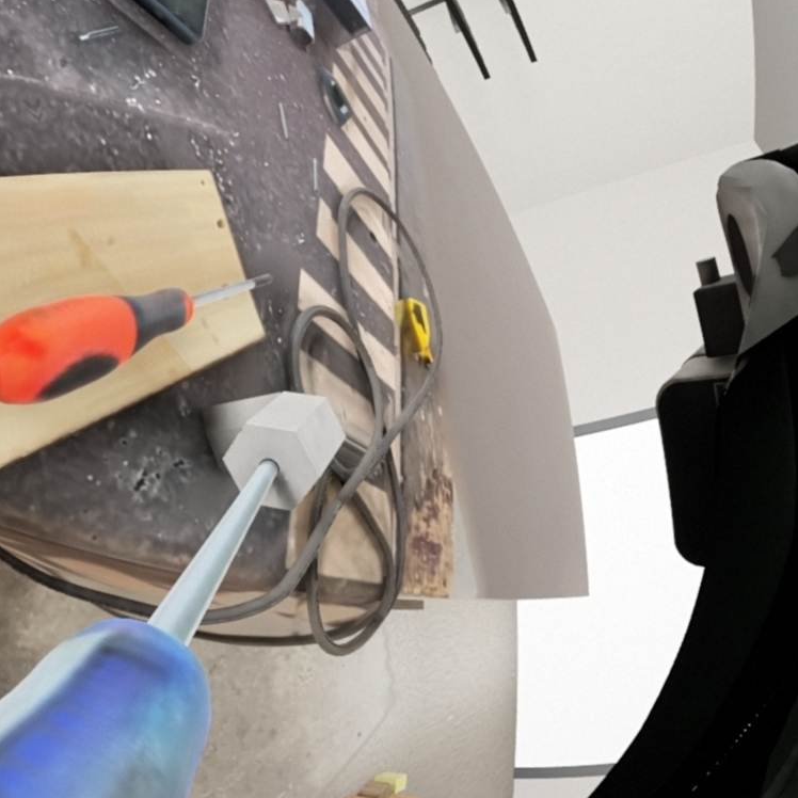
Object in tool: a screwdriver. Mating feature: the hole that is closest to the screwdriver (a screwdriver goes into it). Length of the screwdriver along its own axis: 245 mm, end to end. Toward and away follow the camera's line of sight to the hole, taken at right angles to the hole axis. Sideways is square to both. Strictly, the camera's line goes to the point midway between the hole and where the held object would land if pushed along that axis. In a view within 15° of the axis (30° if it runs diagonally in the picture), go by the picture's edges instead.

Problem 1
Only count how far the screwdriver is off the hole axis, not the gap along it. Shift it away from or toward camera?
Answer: Away
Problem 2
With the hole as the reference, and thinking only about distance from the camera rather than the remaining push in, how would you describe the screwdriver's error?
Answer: Closer to the camera than the target
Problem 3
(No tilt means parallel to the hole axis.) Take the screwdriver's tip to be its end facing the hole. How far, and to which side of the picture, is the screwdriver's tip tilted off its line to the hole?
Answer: 4° to the left
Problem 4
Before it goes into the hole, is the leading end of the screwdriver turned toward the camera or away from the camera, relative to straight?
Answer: away
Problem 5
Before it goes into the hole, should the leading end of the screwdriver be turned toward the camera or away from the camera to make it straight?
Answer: toward
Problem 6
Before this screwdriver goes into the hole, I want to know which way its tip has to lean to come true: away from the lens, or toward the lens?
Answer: Toward the lens
